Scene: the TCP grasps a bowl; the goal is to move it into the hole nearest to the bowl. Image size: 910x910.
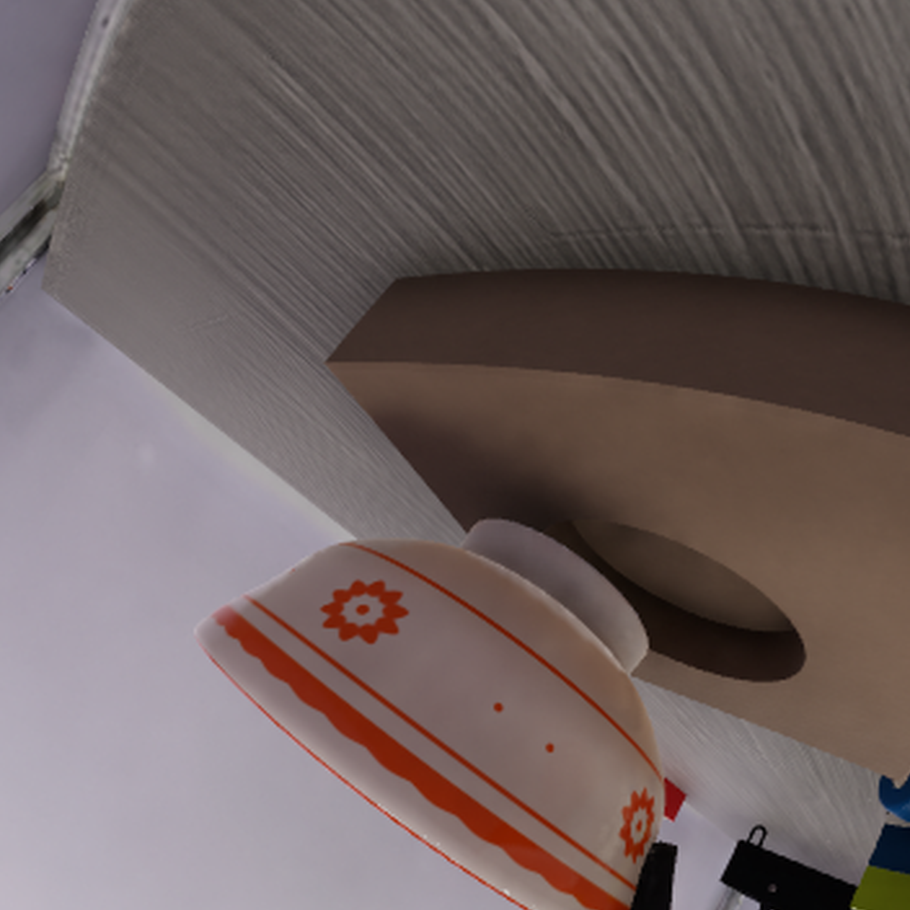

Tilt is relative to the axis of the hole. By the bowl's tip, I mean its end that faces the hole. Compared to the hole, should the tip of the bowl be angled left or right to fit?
Left.
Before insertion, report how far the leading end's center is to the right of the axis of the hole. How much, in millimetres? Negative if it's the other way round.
-25
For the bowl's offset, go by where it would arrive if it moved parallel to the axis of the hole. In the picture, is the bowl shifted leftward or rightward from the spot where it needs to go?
It's shifted leftward.
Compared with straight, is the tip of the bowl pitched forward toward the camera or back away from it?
The tip is pitched back away from the camera.
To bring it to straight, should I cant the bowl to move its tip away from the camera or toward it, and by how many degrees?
Tip toward the camera, 2.2°
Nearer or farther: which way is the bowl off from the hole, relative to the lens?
Nearer
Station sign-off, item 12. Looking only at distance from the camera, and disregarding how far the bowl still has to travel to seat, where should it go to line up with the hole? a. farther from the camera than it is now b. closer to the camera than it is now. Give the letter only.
a
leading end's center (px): [559, 590]
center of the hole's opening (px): [667, 609]
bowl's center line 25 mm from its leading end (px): [496, 673]
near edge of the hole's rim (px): [709, 557]
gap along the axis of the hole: 9 mm
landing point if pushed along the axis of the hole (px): [576, 558]
